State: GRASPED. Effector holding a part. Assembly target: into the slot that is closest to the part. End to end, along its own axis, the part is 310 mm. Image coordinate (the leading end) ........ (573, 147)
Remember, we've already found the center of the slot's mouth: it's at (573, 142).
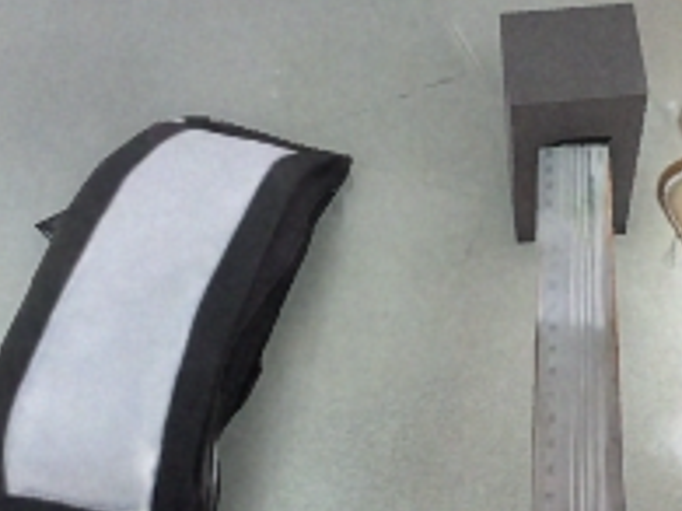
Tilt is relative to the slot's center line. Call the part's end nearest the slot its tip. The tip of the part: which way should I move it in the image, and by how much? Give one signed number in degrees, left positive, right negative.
5°

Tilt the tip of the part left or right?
Left

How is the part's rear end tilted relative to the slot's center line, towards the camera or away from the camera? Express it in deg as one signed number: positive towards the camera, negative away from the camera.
14

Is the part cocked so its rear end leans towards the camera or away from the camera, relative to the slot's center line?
towards
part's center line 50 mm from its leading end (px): (574, 230)
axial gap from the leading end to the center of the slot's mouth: 2.5 mm
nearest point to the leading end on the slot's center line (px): (574, 147)
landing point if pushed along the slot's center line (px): (572, 142)
